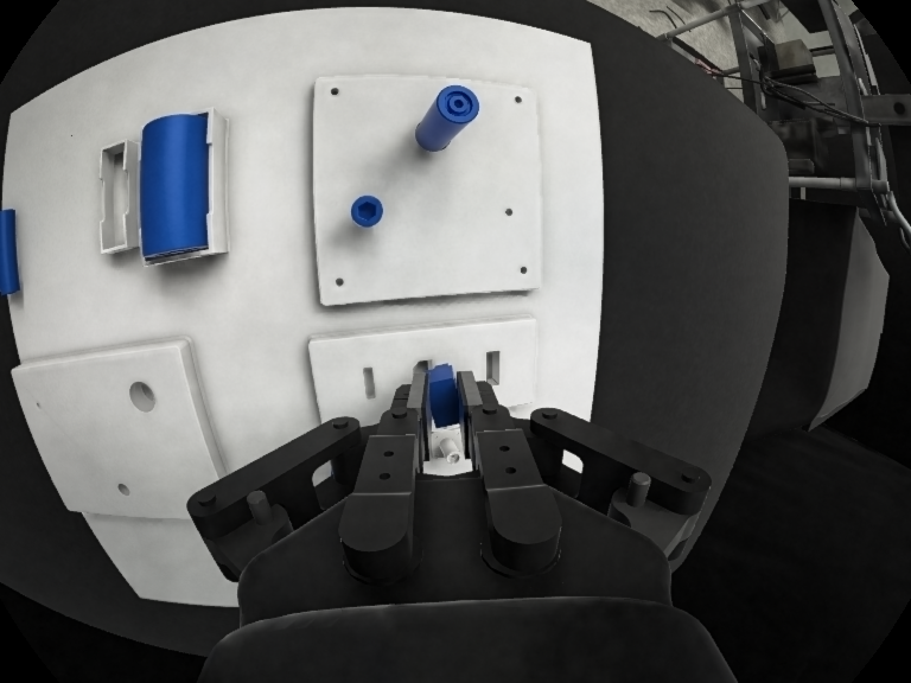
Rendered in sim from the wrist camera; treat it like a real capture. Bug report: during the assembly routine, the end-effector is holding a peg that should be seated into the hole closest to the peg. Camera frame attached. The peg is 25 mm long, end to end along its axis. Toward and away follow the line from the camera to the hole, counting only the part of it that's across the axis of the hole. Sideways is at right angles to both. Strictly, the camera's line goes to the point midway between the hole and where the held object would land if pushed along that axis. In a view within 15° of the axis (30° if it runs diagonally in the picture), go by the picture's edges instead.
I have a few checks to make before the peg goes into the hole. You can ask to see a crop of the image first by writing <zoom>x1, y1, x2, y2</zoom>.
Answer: <zoom>380, 290, 500, 410</zoom>
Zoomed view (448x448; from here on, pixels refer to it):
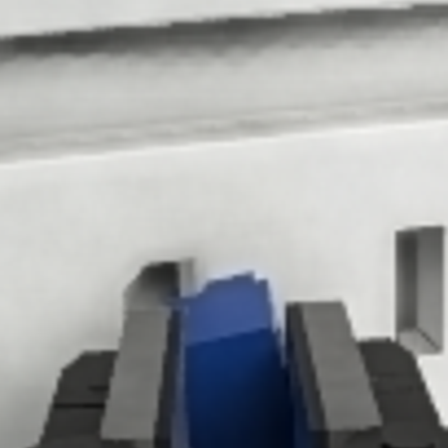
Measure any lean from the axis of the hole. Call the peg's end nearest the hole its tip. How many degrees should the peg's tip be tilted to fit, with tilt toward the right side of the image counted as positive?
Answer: -12°
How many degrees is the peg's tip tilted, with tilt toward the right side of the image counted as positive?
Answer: 12°
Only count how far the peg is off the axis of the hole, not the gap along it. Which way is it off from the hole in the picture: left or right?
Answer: Right
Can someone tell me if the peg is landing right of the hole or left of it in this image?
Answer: It's landing right of it.
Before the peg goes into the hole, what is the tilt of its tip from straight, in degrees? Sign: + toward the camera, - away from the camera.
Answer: -7°
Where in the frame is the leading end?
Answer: [236, 338]
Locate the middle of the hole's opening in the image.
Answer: [160, 329]
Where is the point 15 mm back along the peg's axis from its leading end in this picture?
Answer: [238, 386]
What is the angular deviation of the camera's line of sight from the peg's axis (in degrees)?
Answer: 22
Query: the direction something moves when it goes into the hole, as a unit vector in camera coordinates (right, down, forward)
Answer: [-0.28, -0.26, 0.92]
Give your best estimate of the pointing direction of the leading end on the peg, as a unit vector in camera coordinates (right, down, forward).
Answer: [-0.05, -0.27, 0.96]
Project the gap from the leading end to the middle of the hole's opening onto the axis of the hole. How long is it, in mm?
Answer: 11 mm
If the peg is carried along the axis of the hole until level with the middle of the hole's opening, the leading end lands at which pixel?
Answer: [216, 309]
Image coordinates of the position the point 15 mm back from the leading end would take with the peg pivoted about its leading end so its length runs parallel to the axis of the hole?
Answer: [268, 384]
